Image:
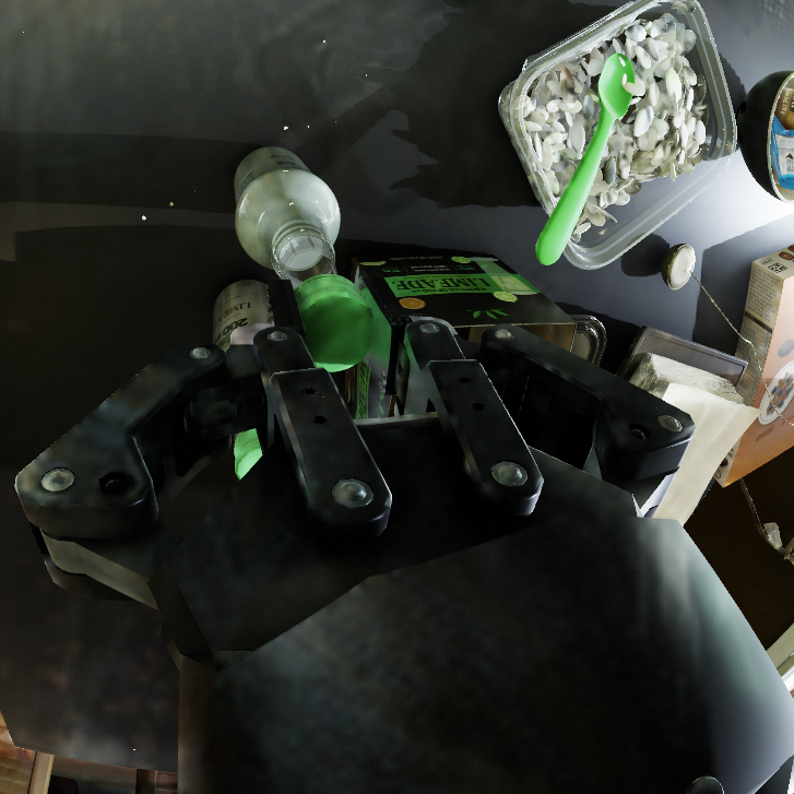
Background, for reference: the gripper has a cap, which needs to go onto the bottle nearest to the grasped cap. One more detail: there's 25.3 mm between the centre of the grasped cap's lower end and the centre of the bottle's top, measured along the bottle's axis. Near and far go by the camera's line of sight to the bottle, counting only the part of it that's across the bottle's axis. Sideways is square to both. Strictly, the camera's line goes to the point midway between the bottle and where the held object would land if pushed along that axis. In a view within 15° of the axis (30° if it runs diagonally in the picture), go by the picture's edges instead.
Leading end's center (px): [324, 310]
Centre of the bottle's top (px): [310, 273]
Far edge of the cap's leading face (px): [337, 341]
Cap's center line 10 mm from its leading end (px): [330, 324]
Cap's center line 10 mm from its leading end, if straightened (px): [330, 324]
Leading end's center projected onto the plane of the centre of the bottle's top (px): [312, 280]
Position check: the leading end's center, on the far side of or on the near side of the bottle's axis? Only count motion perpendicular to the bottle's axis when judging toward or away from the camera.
Far side
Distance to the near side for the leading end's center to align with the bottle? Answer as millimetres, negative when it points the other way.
3
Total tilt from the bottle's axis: 0 deg
